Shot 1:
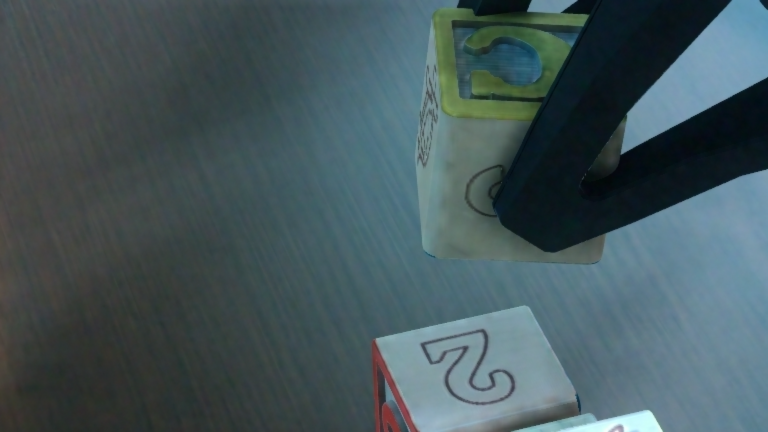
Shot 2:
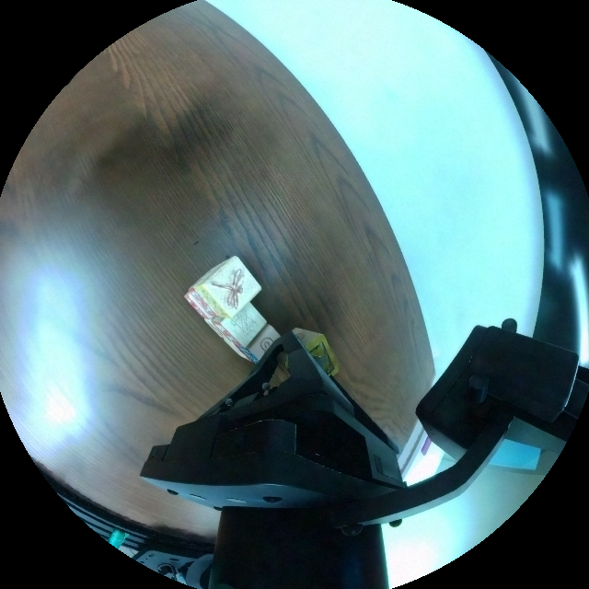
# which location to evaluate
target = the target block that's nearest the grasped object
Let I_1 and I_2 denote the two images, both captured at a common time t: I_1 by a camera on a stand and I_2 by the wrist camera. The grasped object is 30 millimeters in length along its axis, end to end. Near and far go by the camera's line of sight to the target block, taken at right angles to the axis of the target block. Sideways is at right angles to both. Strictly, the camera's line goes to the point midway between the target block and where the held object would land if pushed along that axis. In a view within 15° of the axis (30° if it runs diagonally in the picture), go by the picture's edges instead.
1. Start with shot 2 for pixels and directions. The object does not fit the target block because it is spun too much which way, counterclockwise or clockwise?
clockwise
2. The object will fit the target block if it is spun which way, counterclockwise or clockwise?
counterclockwise
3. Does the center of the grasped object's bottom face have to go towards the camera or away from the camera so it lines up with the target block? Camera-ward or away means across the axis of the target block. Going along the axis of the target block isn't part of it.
away
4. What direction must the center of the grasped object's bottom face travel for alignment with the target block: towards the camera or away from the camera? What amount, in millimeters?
away, 8.7 mm
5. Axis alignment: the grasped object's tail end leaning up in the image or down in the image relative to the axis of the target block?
down
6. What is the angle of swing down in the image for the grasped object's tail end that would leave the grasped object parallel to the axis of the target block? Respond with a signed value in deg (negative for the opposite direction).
-5
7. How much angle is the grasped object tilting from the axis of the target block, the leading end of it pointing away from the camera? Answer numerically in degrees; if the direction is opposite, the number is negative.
6
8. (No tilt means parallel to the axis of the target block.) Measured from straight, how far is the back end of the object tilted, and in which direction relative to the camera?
6°, toward the camera
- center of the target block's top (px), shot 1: (474, 366)
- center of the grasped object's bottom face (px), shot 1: (506, 206)
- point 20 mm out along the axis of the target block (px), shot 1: (472, 278)
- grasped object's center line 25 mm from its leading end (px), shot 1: (524, 87)
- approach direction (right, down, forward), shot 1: [0.04, 0.80, 0.60]
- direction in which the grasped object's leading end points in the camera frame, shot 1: [-0.09, 0.78, 0.62]
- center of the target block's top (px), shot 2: (270, 347)
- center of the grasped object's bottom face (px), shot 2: (289, 355)
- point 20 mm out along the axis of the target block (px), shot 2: (282, 352)
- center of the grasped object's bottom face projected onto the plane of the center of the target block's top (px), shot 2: (261, 345)
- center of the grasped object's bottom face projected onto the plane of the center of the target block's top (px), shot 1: (509, 388)
